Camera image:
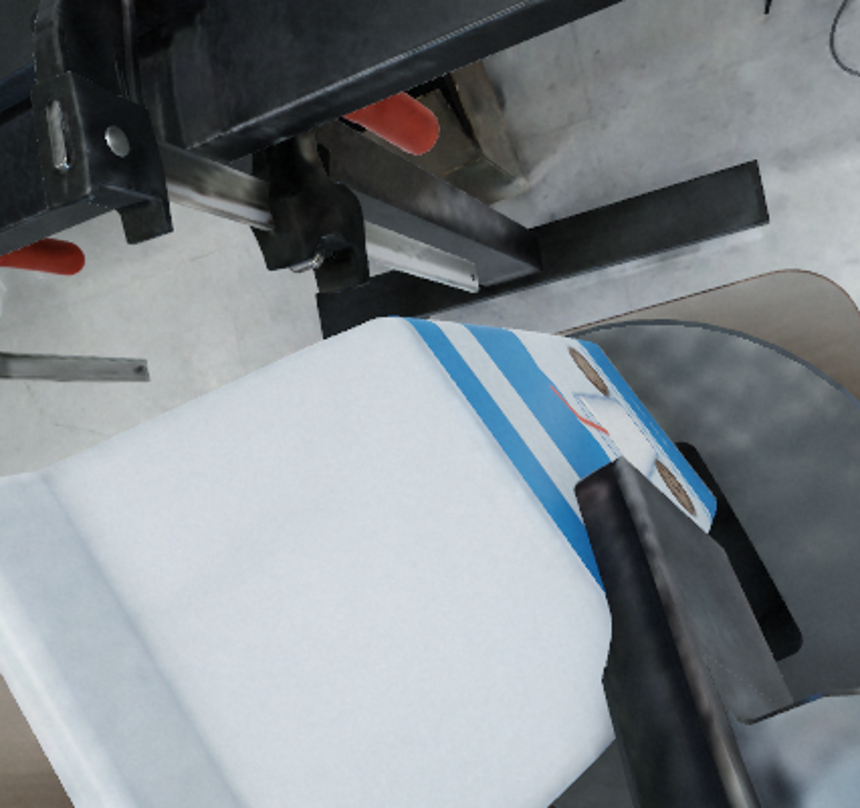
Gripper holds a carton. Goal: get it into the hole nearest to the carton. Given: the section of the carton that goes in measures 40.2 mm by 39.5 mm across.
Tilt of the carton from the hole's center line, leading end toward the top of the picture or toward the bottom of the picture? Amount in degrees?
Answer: up, 1°
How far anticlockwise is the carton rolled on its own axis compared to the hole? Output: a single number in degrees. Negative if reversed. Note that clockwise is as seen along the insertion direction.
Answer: 8
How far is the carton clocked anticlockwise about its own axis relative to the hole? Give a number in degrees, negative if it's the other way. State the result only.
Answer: 8
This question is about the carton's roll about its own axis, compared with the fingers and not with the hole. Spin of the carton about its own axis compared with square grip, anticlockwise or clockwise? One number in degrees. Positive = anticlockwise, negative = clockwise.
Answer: 4
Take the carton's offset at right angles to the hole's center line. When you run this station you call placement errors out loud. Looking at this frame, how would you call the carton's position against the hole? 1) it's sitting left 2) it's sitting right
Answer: 1
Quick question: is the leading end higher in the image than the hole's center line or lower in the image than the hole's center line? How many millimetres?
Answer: higher, 20.5 mm
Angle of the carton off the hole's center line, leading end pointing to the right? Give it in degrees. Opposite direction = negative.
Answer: -1
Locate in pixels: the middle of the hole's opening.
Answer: (647, 586)
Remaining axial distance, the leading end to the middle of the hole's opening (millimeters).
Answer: 2.8 mm
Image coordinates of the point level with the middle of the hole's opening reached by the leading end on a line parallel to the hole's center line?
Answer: (581, 476)
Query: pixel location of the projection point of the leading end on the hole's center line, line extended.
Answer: (644, 590)
